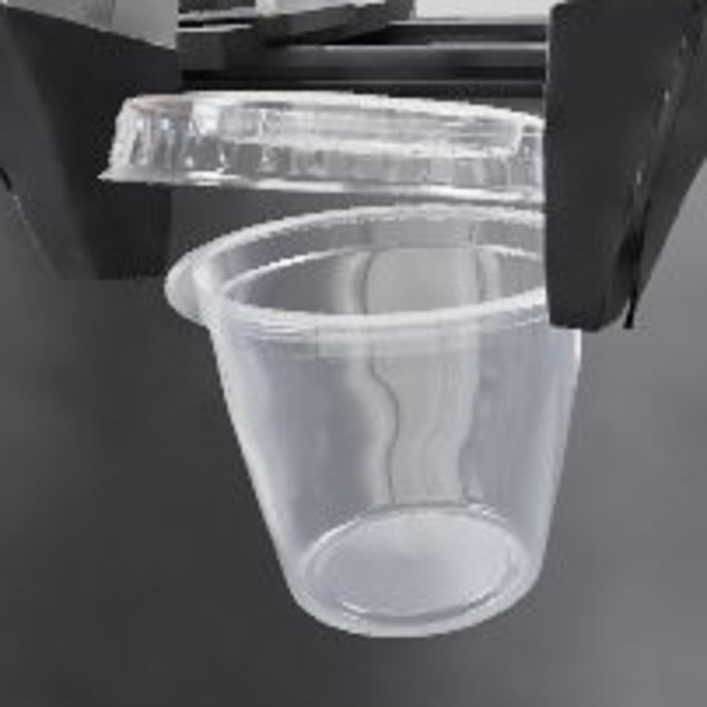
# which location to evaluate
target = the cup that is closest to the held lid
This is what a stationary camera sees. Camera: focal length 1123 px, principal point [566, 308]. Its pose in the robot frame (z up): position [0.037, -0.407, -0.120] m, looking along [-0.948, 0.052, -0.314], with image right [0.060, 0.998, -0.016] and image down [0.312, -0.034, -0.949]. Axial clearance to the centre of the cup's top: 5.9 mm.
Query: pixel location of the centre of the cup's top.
[396, 252]
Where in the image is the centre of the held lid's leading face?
[359, 192]
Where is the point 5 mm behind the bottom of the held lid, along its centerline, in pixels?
[361, 141]
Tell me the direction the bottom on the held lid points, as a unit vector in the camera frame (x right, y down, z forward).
[-0.06, 0.99, 0.10]
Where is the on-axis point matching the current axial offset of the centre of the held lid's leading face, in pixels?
[392, 194]
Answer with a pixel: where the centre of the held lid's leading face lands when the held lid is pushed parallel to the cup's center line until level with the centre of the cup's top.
[364, 251]
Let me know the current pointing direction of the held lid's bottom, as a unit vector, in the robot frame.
[0.21, -0.09, -0.97]
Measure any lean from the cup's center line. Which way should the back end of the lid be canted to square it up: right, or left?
It should be canted left.
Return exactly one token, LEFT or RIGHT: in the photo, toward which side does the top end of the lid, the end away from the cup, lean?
RIGHT
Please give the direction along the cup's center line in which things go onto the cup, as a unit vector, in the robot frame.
[0.00, 0.00, -1.00]
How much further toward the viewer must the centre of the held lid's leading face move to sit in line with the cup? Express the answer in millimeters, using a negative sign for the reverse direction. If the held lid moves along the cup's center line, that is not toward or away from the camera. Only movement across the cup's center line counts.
1.4
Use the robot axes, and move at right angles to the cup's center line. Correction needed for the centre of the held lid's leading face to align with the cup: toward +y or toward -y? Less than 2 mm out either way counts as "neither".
+y
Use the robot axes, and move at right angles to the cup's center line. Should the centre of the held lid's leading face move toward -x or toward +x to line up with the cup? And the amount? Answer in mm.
1.0 mm +x
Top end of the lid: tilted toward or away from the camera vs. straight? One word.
away
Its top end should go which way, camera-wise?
Toward the camera.
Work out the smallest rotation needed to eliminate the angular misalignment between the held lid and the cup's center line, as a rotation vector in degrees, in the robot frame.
[5, 12, 0]
